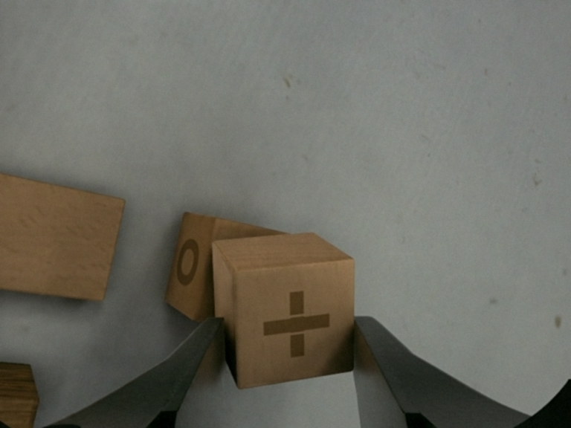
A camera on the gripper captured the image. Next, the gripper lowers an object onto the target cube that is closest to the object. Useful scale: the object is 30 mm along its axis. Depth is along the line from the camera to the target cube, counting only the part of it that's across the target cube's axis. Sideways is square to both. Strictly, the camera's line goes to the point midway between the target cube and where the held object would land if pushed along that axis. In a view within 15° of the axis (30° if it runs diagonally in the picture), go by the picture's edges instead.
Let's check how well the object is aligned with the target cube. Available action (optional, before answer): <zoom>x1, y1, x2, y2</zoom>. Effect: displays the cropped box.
<zoom>160, 160, 380, 380</zoom>
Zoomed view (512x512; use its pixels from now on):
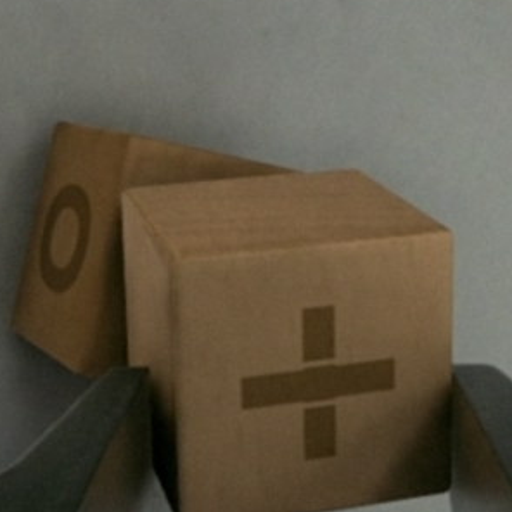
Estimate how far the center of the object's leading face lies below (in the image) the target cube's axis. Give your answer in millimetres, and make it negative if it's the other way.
+0.9
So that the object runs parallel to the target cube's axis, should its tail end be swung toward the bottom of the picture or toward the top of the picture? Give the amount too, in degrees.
up, 11 degrees
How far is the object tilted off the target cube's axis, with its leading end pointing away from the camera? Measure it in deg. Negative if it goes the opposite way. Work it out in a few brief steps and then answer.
Leading end at [245, 293]
30 mm back along its center line: [319, 382]
If it were straight, that would be at [373, 342]
The difference has a component of 32.0 px nearer to the camera
At about 8.17 px/mm, that's 32.0 / 8.17 = 3.9 mm
Its tail end leans asin(3.9 / 30) = 7° that way, so its leading end points further from the camera
Final answer: +7
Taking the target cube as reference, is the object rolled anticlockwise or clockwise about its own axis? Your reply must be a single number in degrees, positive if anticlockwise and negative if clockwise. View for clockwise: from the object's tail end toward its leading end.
+18
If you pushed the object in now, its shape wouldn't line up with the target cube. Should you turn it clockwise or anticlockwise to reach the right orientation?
Turn it clockwise.
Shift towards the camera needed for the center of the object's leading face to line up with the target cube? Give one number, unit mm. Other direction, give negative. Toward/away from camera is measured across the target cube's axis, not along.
+2.4
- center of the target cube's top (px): [213, 273]
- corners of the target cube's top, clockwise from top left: [130, 131], [339, 178], [291, 404], [75, 377]
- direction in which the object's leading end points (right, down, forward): [-0.29, -0.19, 0.94]
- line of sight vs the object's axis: 23 degrees
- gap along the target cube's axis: 5.3 mm
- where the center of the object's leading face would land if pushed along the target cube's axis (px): [227, 286]
